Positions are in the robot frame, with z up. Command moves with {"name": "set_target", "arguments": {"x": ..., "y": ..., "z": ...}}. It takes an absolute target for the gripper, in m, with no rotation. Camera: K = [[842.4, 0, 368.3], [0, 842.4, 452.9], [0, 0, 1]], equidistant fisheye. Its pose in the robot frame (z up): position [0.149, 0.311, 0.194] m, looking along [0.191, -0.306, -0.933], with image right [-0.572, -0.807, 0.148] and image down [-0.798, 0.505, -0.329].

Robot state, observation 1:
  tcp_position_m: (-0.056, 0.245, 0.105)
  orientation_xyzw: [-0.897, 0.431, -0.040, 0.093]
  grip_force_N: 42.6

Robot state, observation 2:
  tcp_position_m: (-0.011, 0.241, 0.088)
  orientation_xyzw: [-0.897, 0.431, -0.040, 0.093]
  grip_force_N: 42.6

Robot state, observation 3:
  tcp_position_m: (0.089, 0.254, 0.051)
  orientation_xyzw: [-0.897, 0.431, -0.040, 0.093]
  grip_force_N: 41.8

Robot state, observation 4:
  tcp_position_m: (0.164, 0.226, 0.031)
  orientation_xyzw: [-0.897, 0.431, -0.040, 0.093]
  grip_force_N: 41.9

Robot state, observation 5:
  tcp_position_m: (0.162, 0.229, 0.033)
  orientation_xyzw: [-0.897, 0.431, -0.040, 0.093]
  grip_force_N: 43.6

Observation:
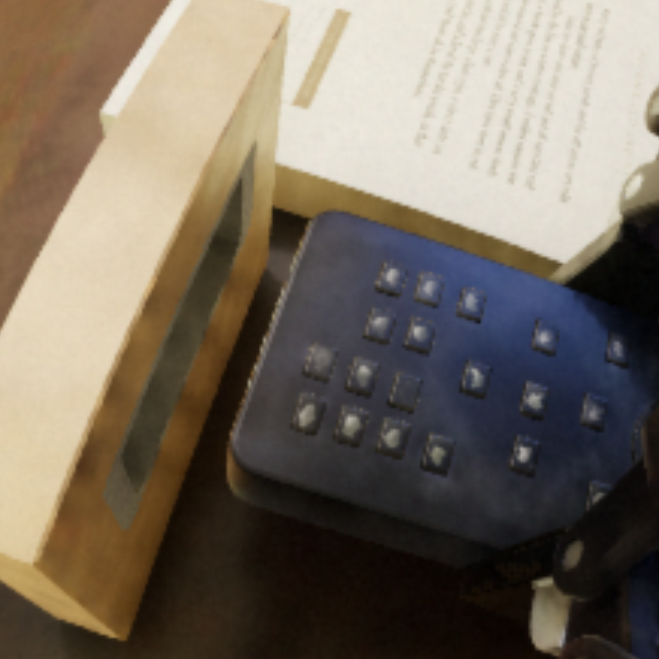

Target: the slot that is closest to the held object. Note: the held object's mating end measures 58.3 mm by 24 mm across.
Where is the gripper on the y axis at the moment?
0.229 m

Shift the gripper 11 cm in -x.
{"name": "set_target", "arguments": {"x": 0.052, "y": 0.229, "z": 0.033}}

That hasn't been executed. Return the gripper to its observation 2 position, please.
{"name": "set_target", "arguments": {"x": -0.011, "y": 0.241, "z": 0.088}}
